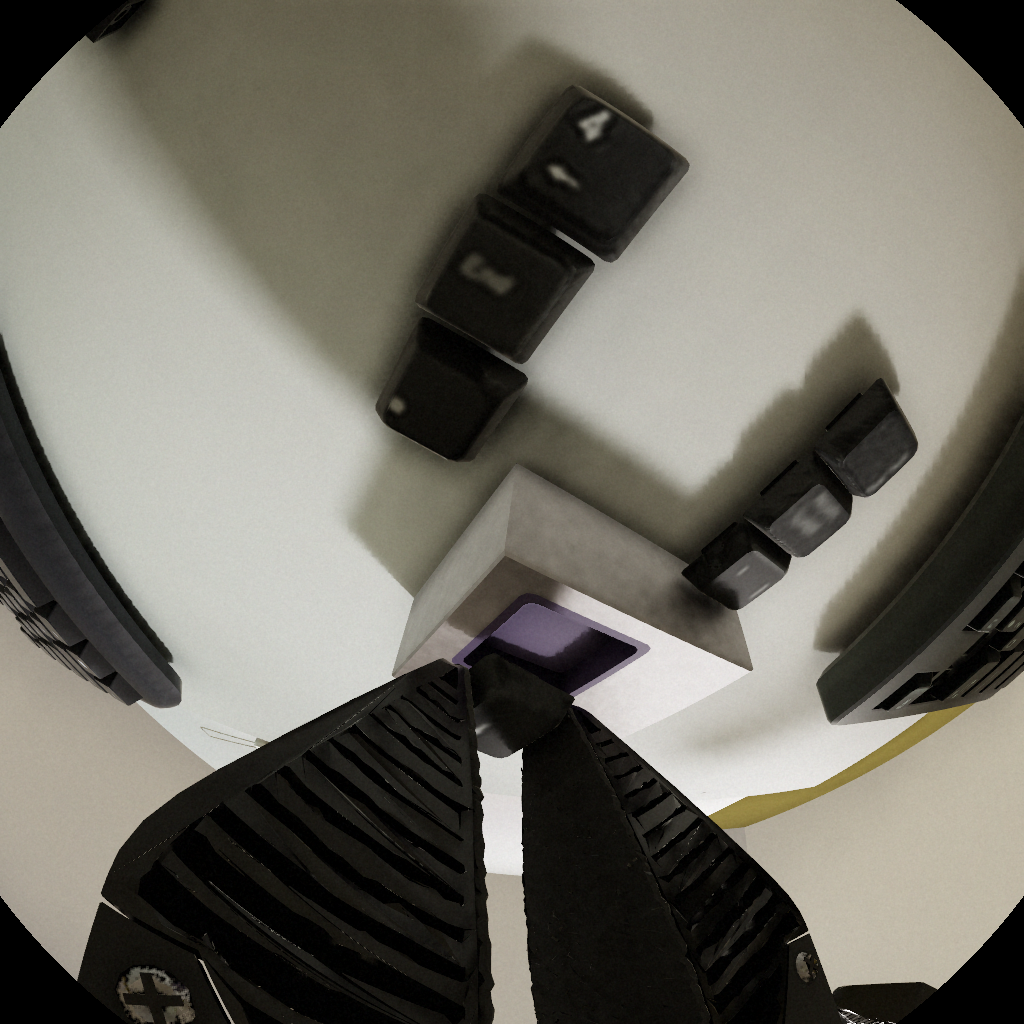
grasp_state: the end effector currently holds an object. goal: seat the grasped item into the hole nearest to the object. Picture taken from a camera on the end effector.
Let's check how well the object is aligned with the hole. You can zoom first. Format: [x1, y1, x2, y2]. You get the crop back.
[210, 440, 690, 920]
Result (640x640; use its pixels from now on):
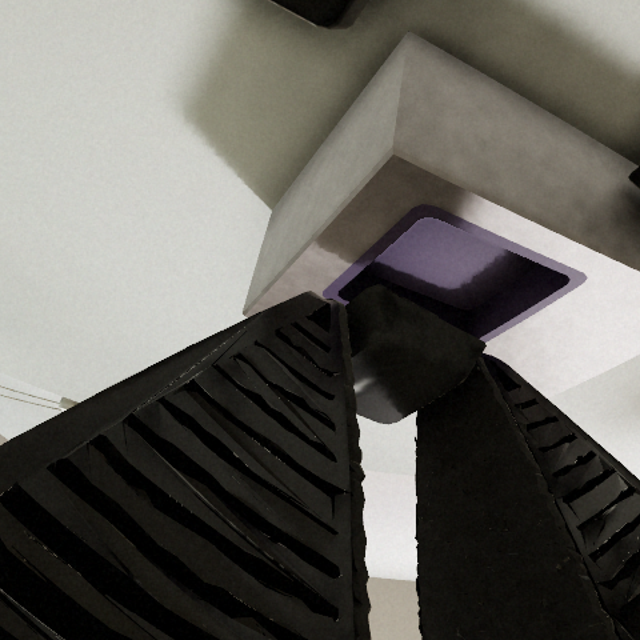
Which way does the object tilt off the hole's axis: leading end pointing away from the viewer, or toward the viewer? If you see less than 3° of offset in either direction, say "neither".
away
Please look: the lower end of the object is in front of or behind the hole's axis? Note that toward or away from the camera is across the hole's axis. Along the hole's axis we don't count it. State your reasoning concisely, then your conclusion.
Leading end at [383, 321], hole at [450, 290]
Gap along the axis ≈ 6.8 mm
Pushed straight in, it lands at [388, 277]
Its miss has a component of 8.7 px toward the viewer
Scale that way ≈ 3.95 px/mm
Offset = 8.7 / 3.95 = 2.2 mm
So: in front
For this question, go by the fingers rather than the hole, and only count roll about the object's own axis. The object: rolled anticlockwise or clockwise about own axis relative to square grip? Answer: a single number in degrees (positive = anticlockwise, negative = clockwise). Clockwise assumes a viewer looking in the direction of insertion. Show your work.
Across its leading end, its midline runs from [352, 304] to [413, 336]
Square in the fingers, that would run from [348, 308] to [417, 332]
So it's rolled about 10° clockwise
So: -10
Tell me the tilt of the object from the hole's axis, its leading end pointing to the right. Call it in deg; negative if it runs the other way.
-7
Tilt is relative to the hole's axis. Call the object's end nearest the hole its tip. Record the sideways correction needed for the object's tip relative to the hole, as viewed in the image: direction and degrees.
Right, 7°
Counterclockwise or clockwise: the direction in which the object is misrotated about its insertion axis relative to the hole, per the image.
clockwise
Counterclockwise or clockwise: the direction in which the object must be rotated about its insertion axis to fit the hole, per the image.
counterclockwise
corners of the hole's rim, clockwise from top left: [333, 295], [425, 213], [575, 279], [468, 344]
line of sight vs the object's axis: 50°
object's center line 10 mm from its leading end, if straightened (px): [374, 393]
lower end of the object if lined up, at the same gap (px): [448, 334]
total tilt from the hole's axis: 14°
